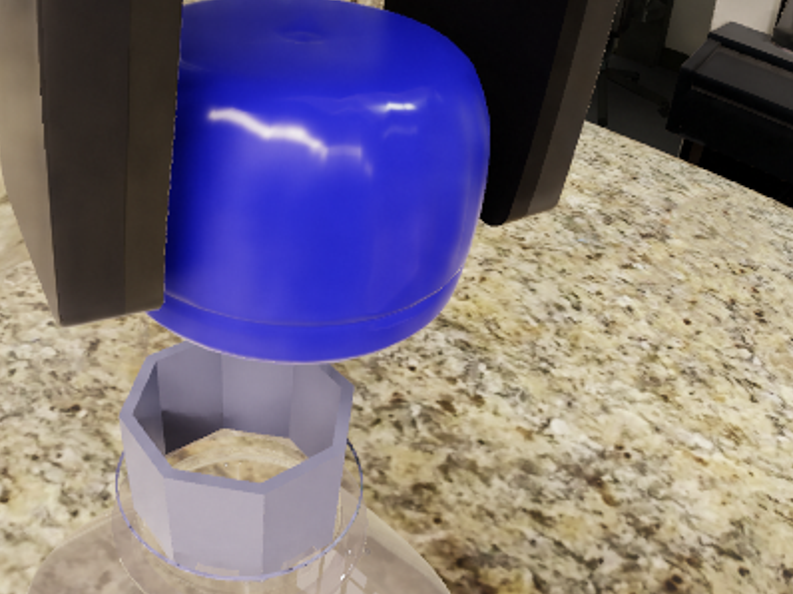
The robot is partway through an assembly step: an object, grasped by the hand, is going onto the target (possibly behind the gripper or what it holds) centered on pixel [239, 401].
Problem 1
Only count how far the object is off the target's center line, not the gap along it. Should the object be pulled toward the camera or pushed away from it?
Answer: pushed
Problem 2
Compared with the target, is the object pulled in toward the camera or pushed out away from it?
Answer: Pulled in
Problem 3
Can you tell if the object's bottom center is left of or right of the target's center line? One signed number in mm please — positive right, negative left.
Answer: 4.1
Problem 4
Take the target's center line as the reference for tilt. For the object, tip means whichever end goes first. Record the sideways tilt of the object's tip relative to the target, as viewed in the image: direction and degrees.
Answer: Left, 2°
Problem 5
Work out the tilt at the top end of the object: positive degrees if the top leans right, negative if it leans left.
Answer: +2°
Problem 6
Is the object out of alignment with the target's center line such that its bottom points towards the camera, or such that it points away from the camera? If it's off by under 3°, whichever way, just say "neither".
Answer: neither
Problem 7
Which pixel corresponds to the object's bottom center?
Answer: (284, 253)
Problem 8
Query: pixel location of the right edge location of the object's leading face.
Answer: (452, 262)
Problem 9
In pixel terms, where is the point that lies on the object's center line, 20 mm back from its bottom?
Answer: (302, 39)
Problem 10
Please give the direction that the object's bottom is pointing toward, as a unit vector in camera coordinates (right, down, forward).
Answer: [-0.07, 0.82, 0.56]
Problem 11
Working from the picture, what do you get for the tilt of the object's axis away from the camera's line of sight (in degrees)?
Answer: 56°
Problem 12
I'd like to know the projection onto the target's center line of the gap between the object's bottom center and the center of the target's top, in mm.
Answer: 21.8 mm
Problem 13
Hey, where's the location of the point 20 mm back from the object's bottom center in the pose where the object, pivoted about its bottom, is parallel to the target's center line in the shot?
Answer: (295, 37)
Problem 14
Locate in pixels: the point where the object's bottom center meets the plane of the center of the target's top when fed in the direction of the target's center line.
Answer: (276, 423)
